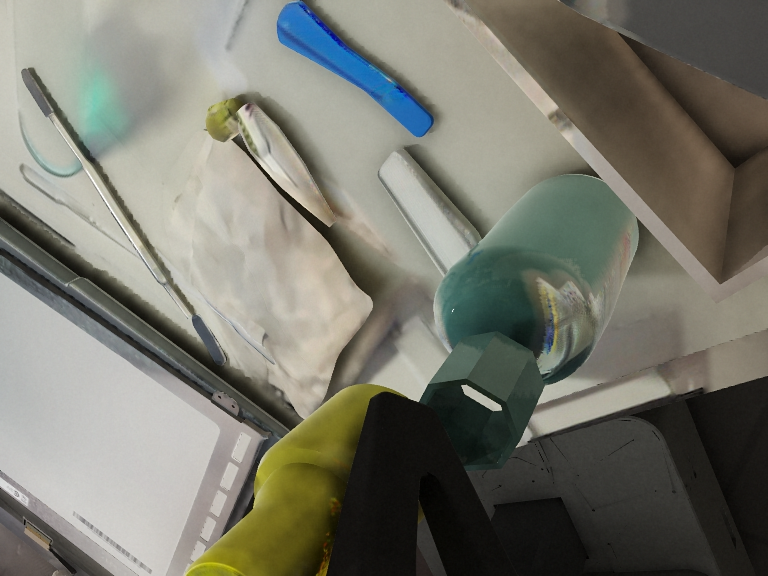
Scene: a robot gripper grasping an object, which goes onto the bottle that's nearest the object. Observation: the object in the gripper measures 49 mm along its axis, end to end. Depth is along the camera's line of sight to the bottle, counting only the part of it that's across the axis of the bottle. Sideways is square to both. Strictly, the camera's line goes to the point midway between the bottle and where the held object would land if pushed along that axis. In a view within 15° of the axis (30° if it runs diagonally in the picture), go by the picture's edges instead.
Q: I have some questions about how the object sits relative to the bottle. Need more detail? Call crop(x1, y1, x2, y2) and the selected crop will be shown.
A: crop(200, 146, 630, 576)
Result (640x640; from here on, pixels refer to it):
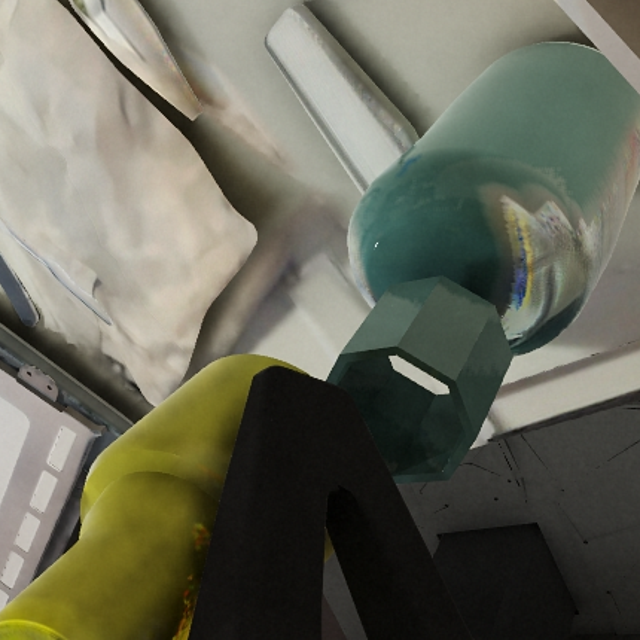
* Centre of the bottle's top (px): (394, 417)
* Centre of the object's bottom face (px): (276, 447)
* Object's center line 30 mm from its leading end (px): (149, 576)
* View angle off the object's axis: 42°
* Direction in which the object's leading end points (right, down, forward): [0.48, -0.29, 0.83]
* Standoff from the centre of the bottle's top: 12.9 mm
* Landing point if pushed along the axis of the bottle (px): (313, 396)
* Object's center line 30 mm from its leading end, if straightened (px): (164, 601)
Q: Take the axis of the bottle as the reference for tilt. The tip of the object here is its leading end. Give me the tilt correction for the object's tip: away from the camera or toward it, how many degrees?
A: Toward the camera, 3°
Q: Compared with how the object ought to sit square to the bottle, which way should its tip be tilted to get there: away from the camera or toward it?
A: Toward it
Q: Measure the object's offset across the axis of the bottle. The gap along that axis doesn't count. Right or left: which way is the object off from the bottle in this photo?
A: It's off to the left.
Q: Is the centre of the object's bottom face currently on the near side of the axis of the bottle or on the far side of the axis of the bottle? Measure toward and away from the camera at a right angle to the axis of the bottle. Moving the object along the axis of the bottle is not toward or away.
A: Far side
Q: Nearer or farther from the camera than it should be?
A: farther
